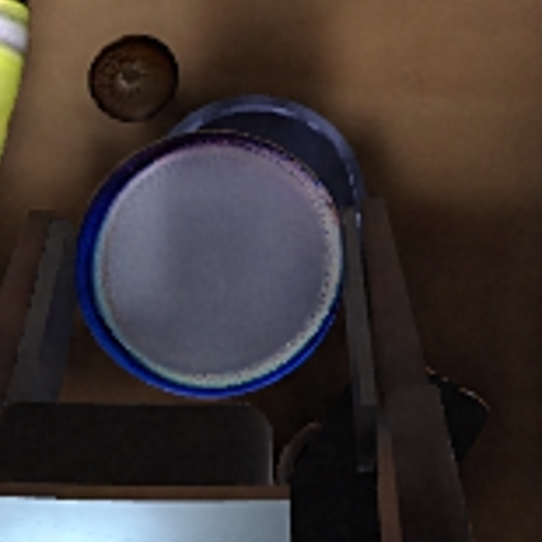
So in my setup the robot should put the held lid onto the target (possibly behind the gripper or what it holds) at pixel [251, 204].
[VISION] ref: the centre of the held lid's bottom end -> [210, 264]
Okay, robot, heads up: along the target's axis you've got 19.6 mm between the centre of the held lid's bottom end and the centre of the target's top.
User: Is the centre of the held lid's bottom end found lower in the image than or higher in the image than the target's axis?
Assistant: Lower
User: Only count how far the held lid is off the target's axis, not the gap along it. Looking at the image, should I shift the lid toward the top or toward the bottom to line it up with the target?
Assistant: Shift it toward the top of the image.
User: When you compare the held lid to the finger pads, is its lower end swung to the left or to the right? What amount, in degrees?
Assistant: 0°
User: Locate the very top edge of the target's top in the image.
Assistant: [248, 94]
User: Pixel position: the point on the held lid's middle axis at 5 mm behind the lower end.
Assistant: [207, 258]
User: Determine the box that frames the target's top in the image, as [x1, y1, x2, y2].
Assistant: [137, 94, 366, 319]
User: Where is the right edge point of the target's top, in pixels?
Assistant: [366, 198]
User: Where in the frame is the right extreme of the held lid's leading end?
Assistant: [344, 261]
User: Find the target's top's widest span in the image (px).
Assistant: 230 px
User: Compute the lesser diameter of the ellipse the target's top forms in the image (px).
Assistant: 221 px
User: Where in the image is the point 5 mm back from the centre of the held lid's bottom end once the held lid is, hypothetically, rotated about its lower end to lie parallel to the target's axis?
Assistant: [206, 260]
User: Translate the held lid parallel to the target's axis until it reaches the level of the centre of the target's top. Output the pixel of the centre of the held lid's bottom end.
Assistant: [223, 278]
